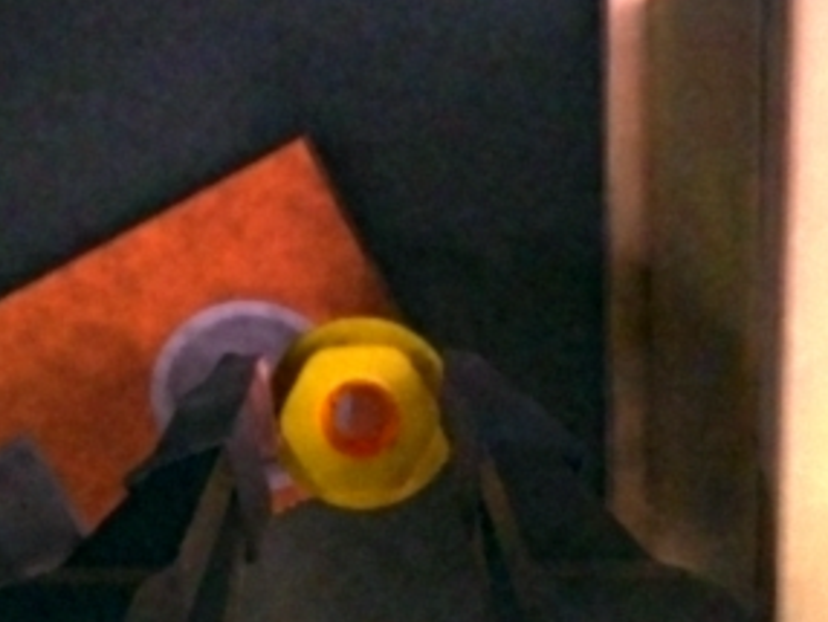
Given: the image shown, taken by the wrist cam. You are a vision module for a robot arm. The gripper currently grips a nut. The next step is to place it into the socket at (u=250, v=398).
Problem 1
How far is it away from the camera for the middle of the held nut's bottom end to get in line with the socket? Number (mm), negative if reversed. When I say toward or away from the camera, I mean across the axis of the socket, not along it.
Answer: +15.1
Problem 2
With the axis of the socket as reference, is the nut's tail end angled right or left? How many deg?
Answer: 3.4 deg left
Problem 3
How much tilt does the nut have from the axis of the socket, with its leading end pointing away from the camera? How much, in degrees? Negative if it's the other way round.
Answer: +13.3
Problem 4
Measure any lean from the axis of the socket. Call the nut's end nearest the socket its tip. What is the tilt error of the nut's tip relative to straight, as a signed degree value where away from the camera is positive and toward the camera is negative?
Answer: +13.3°
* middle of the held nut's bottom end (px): [360, 411]
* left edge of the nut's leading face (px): [267, 393]
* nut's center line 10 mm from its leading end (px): [359, 417]
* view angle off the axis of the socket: 19.8 deg
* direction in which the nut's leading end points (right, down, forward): [0.10, -0.01, 1.00]
